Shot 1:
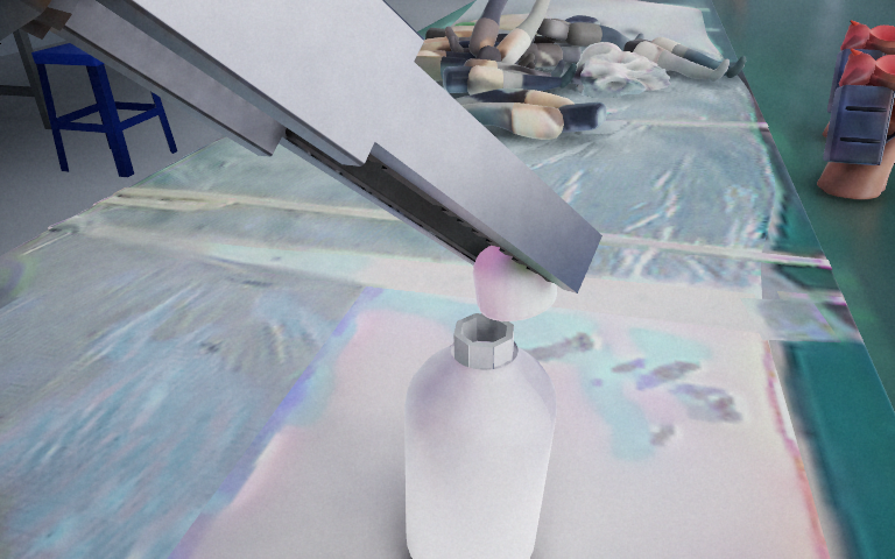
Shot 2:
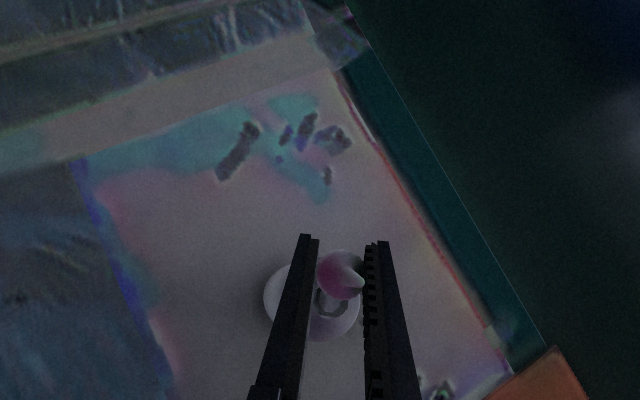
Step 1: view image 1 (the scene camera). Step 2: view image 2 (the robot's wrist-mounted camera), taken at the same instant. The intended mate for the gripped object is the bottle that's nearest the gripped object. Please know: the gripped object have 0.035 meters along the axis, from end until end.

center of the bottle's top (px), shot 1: (483, 329)
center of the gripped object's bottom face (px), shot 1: (517, 301)
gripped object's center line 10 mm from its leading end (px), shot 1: (511, 261)
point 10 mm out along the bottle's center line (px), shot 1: (484, 287)
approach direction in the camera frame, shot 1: [0.02, 0.87, 0.50]
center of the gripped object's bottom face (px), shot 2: (338, 272)
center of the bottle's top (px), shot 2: (332, 299)
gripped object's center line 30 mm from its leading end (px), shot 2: (354, 280)
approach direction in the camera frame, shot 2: [-0.18, 0.26, 0.95]
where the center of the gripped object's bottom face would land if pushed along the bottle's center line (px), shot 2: (336, 273)
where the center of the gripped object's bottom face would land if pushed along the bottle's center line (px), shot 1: (516, 314)
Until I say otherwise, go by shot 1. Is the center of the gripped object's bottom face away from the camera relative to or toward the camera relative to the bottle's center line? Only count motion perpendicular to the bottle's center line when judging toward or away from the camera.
away
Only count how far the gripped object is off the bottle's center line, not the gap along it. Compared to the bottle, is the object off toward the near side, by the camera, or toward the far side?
Toward the far side, 6.0 mm.
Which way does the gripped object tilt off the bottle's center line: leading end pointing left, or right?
right
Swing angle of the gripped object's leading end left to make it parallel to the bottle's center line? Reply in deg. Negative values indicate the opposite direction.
8
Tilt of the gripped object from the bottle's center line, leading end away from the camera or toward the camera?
away
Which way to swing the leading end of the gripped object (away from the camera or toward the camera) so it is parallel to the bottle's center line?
toward
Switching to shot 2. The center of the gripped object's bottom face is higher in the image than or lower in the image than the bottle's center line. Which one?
higher
